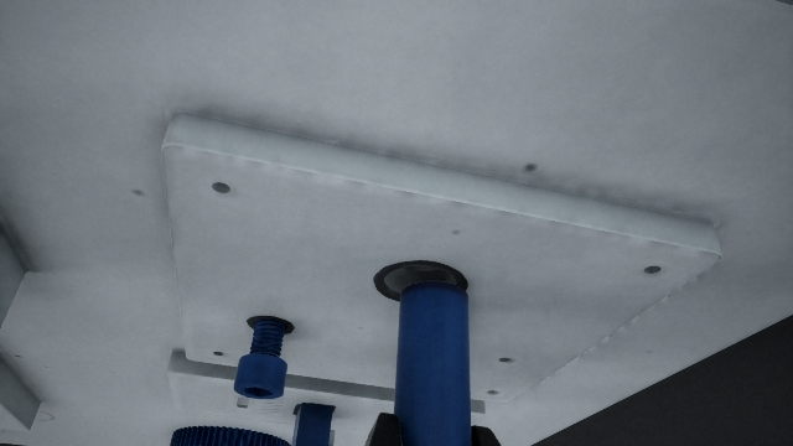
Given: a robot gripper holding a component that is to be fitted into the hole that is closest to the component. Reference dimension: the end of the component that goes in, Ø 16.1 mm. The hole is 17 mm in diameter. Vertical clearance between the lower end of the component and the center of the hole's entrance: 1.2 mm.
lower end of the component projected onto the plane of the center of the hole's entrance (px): (434, 291)
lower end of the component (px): (434, 295)
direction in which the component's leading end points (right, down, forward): [0.05, -0.83, 0.56]
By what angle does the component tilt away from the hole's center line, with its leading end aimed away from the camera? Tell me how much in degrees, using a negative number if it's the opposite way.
0
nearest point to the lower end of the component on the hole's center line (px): (420, 288)
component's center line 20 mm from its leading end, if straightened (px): (432, 378)
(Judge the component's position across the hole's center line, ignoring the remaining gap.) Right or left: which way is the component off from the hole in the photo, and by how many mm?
Right, 3.3 mm
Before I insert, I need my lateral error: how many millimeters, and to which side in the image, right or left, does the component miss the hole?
3.3 mm, right
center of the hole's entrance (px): (420, 284)
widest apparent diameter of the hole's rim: 74 px
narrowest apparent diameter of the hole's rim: 34 px
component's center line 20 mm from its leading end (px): (432, 378)
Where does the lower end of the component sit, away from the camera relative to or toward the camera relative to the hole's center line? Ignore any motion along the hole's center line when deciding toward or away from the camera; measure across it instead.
away
